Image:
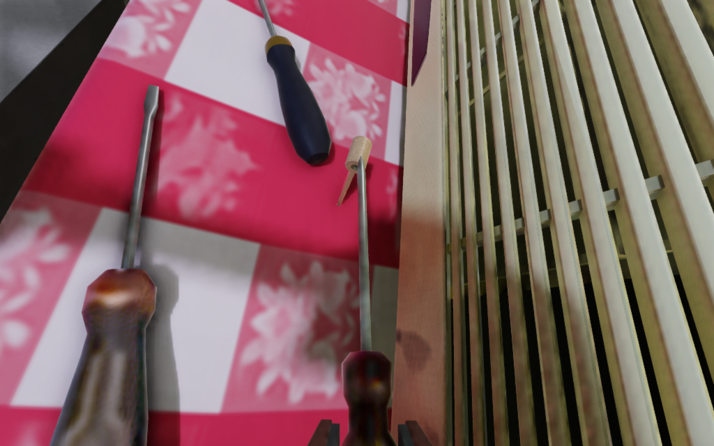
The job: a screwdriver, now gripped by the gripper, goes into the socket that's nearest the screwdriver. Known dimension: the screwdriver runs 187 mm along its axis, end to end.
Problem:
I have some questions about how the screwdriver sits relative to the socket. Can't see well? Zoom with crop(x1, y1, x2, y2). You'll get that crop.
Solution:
crop(310, 120, 410, 220)
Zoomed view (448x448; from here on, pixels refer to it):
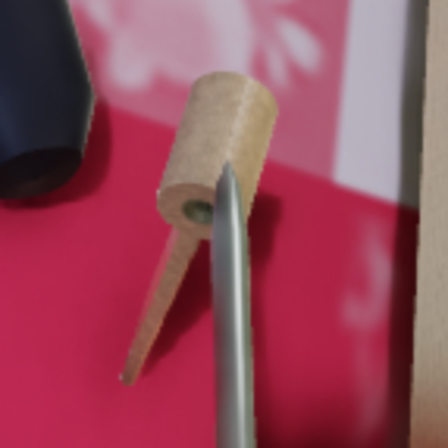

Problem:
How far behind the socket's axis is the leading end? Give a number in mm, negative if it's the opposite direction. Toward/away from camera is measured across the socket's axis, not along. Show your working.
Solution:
Leading end at x=227, y=162, socket at x=200, y=212
Gap along the axis ≈ 0.2 mm
Pushed straight in, it lands at x=227, y=160
Its miss has a component of 57.1 px toward the viewer
Scale that way ≈ 4.48 px/mm
Offset = 57.1 / 4.48 = 12.7 mm
Answer: -12.7

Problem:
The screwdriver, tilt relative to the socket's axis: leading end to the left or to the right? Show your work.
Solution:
Leading end at x=227, y=162
30 mm back along its center line: x=233, y=364
If it were straight, that would be at x=169, y=358
The difference has a component of 62.4 px to the right
At about 8.43 px/mm, that's 62.4 / 8.43 = 7.4 mm
Its back end leans asin(7.4 / 30) = 14° that way, so its leading end points to the left
Answer: left

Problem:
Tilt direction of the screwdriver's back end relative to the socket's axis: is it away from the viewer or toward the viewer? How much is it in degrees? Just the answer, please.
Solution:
3° toward
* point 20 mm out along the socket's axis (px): x=164, y=334
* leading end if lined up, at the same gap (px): x=200, y=213
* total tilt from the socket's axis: 15°
